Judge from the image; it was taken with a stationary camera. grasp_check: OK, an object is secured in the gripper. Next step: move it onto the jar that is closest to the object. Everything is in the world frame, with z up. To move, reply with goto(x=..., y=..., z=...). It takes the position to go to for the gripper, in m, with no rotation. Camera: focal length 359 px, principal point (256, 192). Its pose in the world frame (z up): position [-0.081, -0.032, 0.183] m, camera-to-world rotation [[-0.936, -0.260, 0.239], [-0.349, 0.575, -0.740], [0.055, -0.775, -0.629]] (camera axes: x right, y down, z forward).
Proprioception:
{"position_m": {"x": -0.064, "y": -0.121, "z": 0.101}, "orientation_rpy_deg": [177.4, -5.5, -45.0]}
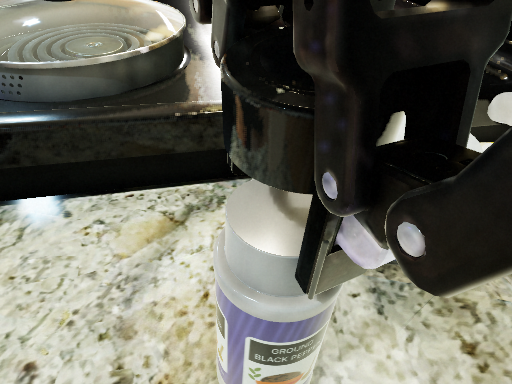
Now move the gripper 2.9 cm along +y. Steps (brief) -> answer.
Now at {"x": -0.064, "y": -0.121, "z": 0.101}
Move by {"x": 0.000, "y": 0.029, "z": 0.000}
x: -0.064 + 0.000 = -0.064
y: -0.121 + 0.029 = -0.092
z: 0.101 + 0.000 = 0.101
Answer: goto(x=-0.064, y=-0.092, z=0.101)
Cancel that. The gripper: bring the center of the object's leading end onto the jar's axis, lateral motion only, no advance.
goto(x=-0.062, y=-0.120, z=0.101)
